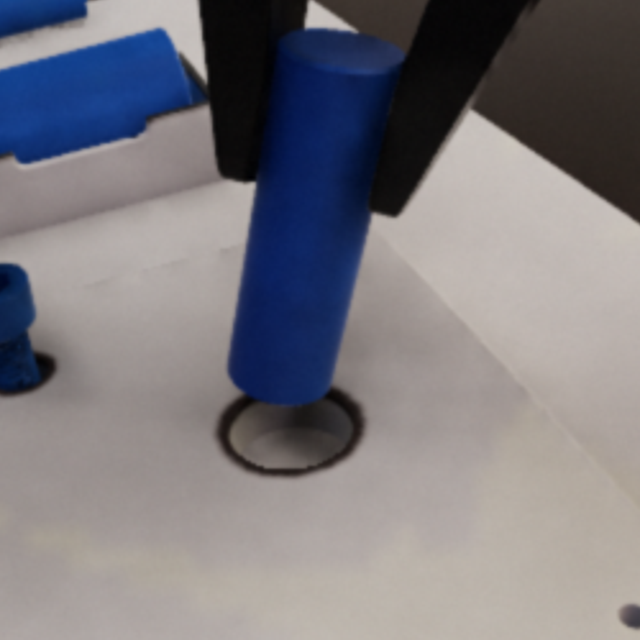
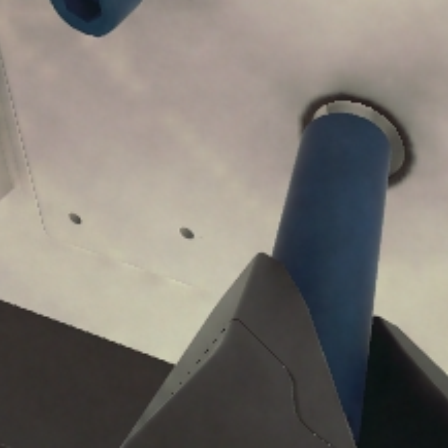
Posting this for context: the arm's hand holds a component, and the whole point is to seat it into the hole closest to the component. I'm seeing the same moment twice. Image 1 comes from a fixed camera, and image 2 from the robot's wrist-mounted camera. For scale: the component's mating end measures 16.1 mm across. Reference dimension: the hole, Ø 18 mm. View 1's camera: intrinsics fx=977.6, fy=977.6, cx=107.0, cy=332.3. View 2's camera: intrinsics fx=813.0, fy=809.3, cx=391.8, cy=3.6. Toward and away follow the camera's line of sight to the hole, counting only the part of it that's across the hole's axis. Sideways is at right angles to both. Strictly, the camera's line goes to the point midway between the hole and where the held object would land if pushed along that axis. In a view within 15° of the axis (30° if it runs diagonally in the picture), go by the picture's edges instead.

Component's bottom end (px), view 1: (278, 375)
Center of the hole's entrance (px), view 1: (289, 426)
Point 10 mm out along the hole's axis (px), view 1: (283, 372)
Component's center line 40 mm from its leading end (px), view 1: (328, 119)
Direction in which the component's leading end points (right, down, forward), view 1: [-0.06, 0.82, 0.57]
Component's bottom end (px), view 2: (346, 145)
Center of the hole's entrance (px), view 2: (355, 143)
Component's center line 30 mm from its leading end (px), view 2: (318, 297)
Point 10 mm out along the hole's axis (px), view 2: (334, 180)
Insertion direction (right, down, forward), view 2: [0.32, -0.48, 0.82]
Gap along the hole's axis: 0.61 cm
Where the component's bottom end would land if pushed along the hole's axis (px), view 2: (359, 124)
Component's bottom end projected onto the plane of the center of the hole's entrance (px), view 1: (282, 407)
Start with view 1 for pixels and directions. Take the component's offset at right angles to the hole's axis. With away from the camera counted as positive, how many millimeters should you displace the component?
-4.5 mm
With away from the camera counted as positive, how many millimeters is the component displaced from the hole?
4.5 mm
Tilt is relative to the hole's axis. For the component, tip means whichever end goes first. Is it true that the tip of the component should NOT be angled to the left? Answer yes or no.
yes
